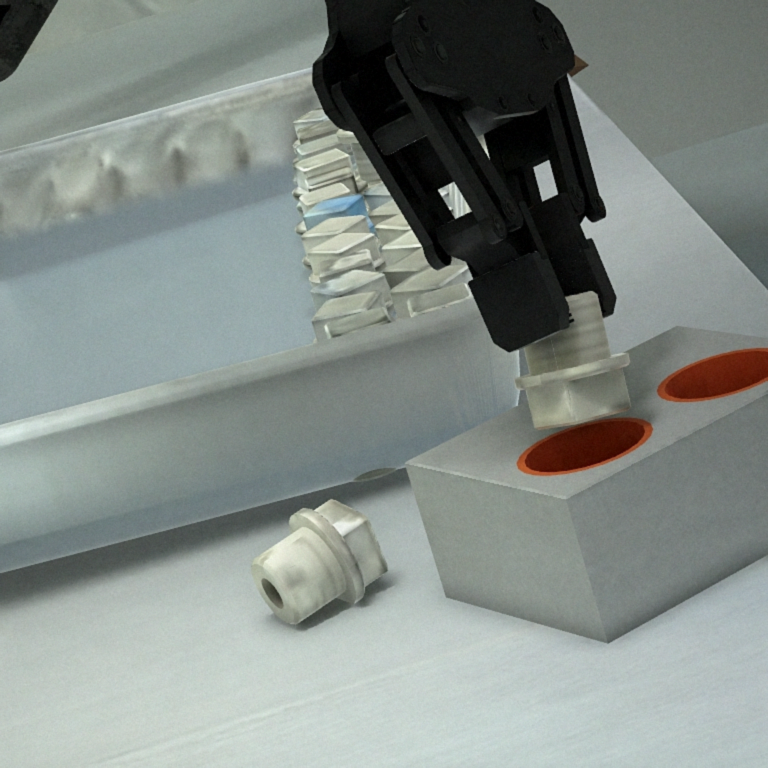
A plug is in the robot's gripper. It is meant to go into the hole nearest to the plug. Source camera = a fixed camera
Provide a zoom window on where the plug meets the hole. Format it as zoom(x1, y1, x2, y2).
zoom(480, 240, 730, 490)
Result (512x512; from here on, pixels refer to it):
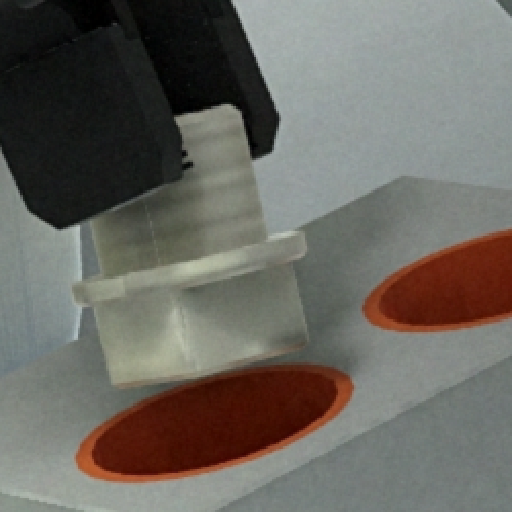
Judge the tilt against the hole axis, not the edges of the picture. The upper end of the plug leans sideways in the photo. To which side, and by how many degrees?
Right, 3.1°
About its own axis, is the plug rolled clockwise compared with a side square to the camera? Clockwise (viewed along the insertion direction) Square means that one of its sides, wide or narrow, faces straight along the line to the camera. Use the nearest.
No
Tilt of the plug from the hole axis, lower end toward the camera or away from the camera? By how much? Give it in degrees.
Toward, 15.1°
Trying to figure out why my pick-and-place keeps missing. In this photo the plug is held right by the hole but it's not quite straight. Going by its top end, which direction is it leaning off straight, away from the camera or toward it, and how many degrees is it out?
Away from the camera, 15.1°
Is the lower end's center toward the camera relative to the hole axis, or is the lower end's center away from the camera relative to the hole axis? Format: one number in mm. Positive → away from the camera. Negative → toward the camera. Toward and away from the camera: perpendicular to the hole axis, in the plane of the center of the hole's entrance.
0.7
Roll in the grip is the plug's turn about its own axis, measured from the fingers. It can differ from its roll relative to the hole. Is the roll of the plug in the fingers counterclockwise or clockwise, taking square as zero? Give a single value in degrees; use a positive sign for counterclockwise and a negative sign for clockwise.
-30.1
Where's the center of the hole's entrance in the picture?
(214, 422)
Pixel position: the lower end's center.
(211, 368)
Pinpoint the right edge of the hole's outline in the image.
(337, 386)
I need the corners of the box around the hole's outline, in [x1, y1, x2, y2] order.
[91, 370, 338, 475]
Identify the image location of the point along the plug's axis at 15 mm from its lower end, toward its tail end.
(182, 240)
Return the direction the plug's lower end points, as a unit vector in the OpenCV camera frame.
[0.23, 0.97, 0.03]
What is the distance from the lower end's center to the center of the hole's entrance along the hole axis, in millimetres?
6.0 mm
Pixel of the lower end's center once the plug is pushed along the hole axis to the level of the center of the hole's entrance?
(225, 416)
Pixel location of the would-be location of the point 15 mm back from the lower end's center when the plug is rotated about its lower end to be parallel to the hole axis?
(176, 248)
